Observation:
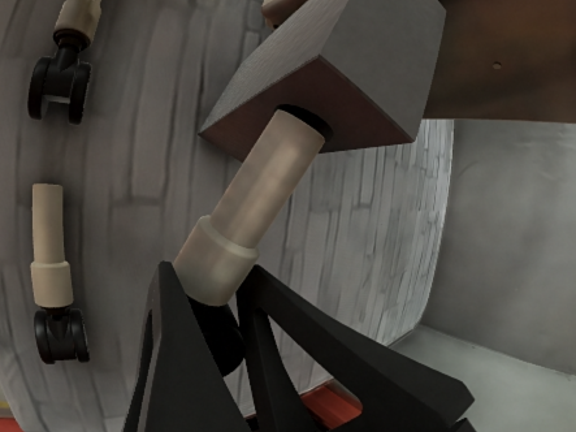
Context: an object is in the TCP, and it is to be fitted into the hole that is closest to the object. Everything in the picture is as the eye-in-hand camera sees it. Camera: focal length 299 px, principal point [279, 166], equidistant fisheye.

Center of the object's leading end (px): [301, 124]
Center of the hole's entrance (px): [303, 124]
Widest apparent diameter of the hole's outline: 66 px
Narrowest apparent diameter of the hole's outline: 26 px
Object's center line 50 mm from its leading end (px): [209, 269]
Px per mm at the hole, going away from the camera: 1.3
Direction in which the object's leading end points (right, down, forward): [0.54, -0.84, -0.04]
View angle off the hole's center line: 67°
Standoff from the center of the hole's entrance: 3.6 mm
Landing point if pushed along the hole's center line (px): [306, 114]
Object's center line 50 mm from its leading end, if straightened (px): [216, 293]
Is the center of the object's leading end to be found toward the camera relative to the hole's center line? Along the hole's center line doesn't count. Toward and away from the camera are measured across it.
Yes
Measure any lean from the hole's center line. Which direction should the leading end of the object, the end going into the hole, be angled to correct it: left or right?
left
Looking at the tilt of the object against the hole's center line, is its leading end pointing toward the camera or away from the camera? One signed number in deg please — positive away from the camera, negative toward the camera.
-16
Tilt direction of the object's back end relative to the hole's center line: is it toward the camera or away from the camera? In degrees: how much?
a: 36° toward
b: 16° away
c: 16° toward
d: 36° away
b
